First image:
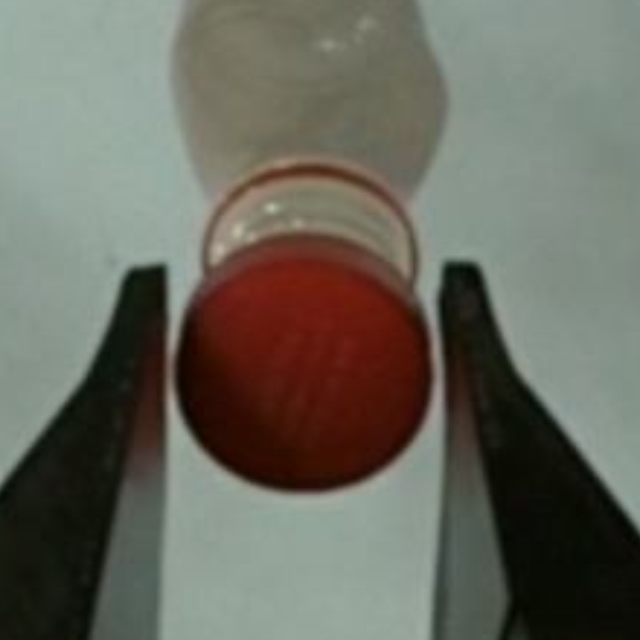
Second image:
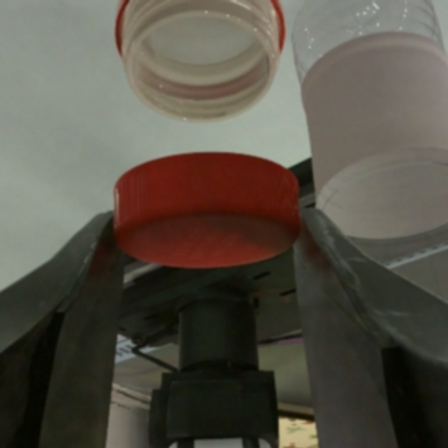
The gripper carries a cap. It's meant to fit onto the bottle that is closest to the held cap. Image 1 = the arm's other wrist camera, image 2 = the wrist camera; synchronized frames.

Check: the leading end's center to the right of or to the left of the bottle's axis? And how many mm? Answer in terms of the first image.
0.6 mm left
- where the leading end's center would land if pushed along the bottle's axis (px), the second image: (204, 103)
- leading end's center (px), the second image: (206, 192)
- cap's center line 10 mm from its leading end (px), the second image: (207, 235)
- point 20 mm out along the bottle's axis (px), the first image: (307, 375)
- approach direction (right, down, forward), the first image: [0.02, -0.63, 0.78]
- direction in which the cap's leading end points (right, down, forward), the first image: [0.03, -0.43, 0.90]
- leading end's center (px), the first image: (304, 351)
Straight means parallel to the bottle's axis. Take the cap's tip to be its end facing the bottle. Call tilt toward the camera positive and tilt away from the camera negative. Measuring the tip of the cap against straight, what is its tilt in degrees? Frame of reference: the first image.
-13°
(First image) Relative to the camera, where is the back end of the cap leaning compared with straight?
Toward the camera
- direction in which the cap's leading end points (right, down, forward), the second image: [-0.03, -0.94, 0.34]
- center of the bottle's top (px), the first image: (309, 302)
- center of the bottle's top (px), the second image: (200, 72)
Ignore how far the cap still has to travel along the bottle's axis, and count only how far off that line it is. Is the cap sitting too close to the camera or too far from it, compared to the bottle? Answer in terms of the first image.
Too close
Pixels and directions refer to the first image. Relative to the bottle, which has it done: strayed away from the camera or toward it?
toward
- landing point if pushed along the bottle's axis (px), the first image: (306, 255)
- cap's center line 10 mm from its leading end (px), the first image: (303, 380)
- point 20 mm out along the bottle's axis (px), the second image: (201, 139)
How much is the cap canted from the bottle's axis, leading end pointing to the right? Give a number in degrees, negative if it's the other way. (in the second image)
-1
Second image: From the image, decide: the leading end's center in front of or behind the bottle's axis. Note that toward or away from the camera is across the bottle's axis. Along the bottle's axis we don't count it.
behind
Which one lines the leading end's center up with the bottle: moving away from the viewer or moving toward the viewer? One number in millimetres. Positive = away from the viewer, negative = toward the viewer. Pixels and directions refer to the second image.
-10.1
